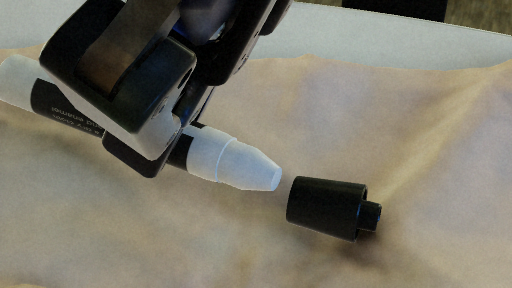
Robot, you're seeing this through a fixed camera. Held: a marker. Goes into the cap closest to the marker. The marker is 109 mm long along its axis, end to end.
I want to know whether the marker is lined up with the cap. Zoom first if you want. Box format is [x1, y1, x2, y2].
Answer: [170, 80, 350, 260]
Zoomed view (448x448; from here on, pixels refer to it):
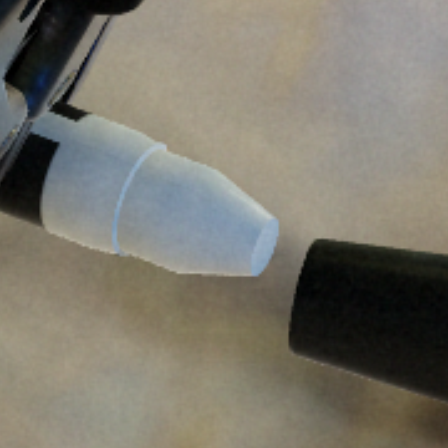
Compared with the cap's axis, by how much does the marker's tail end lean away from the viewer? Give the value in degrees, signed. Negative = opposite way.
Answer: 6
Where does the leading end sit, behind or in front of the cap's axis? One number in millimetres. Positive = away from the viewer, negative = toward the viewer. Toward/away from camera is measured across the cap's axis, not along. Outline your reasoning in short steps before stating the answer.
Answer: Leading end at (264, 247), cap at (304, 296)
Gap along the axis ≈ 4.9 mm
Pushed straight in, it lands at (301, 255)
Its miss has a component of 11.9 px toward the viewer
Scale that way ≈ 1.36 px/mm
Offset = 11.9 / 1.36 = 8.8 mm
Final answer: -8.8
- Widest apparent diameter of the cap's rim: 110 px
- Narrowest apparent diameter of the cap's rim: 19 px
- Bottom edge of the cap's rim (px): (293, 350)
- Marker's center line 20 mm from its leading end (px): (129, 195)
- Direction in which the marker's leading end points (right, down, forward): [0.88, 0.33, -0.34]
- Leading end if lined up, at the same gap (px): (269, 288)
